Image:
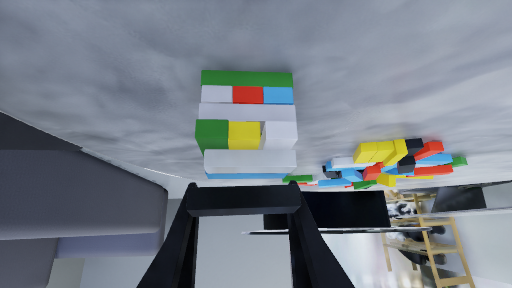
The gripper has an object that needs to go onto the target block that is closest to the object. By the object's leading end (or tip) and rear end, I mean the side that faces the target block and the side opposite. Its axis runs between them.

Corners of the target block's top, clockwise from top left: [227, 139], [261, 139], [258, 149], [228, 149]
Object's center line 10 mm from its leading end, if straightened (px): [244, 211]
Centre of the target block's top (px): [244, 144]
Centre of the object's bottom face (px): [243, 190]
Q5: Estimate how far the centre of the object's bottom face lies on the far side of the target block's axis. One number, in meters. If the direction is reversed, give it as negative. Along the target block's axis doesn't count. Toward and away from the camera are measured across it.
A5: +0.0002
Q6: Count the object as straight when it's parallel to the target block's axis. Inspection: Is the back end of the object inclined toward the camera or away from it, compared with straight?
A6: The back end is inclined 8° toward the camera.
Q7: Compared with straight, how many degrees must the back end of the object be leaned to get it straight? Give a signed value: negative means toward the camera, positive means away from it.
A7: +8°
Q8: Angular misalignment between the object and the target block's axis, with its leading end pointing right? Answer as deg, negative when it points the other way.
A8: -1
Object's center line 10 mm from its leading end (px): [244, 211]
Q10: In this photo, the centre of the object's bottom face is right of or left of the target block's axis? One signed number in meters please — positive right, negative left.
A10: -0.0003
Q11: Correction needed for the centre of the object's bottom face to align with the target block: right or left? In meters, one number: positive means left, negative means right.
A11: -0.0003
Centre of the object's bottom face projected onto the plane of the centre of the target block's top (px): [243, 145]
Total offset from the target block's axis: 0.0003 m
